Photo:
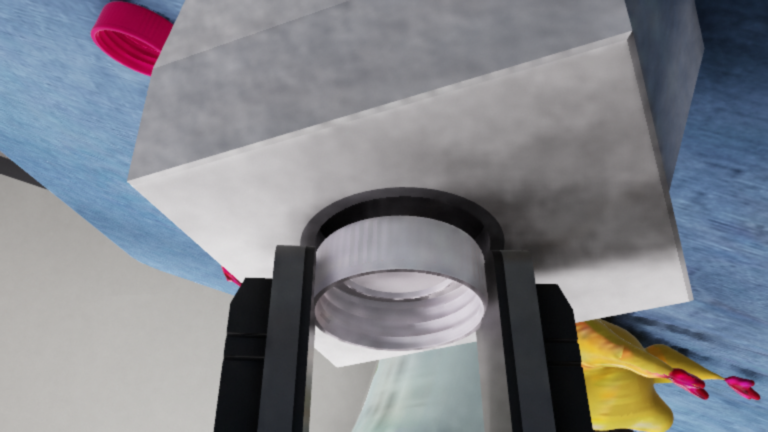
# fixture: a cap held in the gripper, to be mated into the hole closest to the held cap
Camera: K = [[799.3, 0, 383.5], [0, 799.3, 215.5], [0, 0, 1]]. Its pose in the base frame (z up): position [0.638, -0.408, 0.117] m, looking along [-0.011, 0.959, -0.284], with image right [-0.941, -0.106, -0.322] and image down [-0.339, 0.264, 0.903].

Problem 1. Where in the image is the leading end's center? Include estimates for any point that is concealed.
(398, 259)
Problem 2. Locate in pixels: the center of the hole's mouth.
(402, 248)
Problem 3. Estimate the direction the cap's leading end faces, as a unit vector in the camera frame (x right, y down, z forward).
[0.00, -0.83, 0.56]
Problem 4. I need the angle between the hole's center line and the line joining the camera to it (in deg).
57
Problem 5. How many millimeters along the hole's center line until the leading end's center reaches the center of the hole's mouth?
2 mm
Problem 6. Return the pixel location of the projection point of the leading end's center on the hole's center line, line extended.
(402, 255)
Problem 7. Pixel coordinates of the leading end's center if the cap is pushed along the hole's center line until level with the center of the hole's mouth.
(398, 252)
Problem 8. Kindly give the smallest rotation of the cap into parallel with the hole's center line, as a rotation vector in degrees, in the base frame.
[1, 0, 0]
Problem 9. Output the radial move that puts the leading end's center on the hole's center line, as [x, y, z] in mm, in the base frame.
[-0.4, -1.4, -0.6]
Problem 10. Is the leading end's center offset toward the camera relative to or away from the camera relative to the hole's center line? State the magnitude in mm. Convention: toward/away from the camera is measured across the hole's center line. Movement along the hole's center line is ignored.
1 mm away
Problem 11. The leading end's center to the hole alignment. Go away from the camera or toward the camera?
toward
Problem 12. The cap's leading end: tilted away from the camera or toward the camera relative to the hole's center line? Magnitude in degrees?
1° toward
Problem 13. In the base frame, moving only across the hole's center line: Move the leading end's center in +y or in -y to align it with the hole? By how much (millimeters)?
1 mm -y
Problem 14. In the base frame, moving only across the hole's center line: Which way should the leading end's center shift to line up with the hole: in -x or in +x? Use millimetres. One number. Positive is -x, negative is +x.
0
